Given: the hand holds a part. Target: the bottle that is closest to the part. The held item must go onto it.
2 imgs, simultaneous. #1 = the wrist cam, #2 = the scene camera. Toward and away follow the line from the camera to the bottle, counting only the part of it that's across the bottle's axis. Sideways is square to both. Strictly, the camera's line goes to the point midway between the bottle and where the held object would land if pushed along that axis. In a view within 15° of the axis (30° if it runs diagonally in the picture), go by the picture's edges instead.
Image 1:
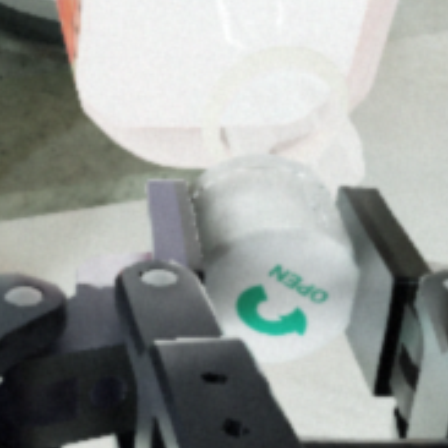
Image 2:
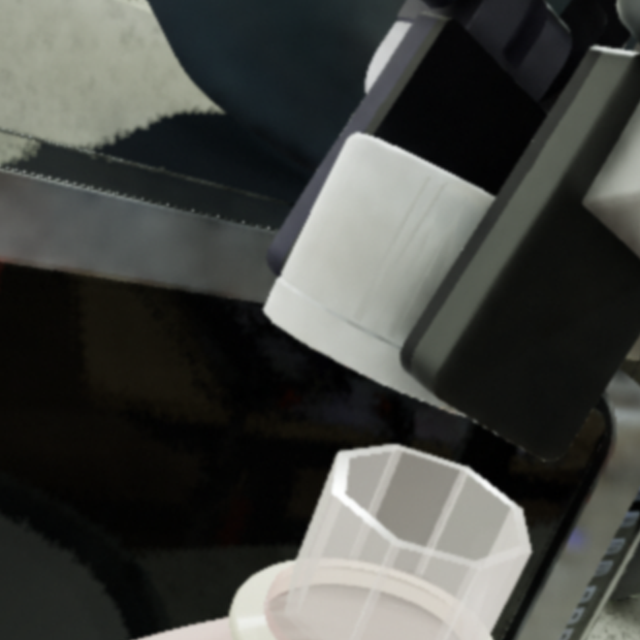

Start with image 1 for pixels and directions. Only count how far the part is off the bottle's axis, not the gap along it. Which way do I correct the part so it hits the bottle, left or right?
right
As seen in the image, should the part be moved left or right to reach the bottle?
Right
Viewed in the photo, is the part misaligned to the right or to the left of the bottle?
Left
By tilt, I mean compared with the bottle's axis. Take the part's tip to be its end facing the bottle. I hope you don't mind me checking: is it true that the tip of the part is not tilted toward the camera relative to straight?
Yes
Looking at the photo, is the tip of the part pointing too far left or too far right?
It's pointing too far right.
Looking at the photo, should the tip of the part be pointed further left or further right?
It should be pointed further left.
